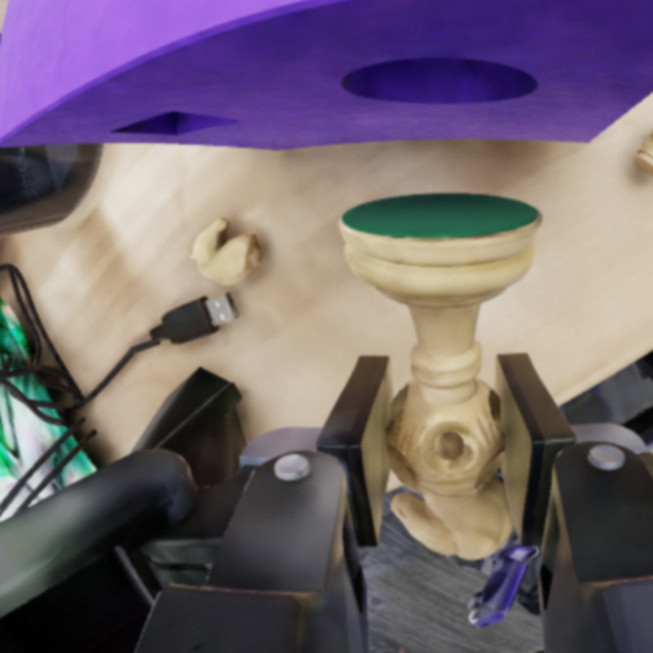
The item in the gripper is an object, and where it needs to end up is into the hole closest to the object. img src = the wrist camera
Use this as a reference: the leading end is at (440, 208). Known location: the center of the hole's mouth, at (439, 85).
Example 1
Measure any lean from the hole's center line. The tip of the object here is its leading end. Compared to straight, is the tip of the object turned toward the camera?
Yes

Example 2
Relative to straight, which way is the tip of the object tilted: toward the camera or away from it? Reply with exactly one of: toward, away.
toward

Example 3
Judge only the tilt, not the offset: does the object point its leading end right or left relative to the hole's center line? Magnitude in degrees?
left, 1°

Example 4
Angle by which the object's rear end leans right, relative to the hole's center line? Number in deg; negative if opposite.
1

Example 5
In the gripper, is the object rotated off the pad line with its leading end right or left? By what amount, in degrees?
left, 1°

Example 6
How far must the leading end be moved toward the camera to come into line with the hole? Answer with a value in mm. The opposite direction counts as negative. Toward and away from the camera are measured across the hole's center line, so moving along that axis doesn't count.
-4.9

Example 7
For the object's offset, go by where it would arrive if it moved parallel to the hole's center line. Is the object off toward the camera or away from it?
toward

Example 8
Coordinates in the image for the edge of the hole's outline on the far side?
(439, 103)

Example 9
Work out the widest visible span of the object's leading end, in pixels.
204 px

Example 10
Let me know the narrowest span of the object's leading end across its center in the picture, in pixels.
42 px

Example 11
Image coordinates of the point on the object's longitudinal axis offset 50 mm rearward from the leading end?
(448, 452)

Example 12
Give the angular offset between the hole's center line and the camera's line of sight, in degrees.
76°

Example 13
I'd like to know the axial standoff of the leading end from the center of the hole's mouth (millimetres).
20.5 mm

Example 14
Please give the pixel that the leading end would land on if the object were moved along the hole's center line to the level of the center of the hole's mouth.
(442, 78)
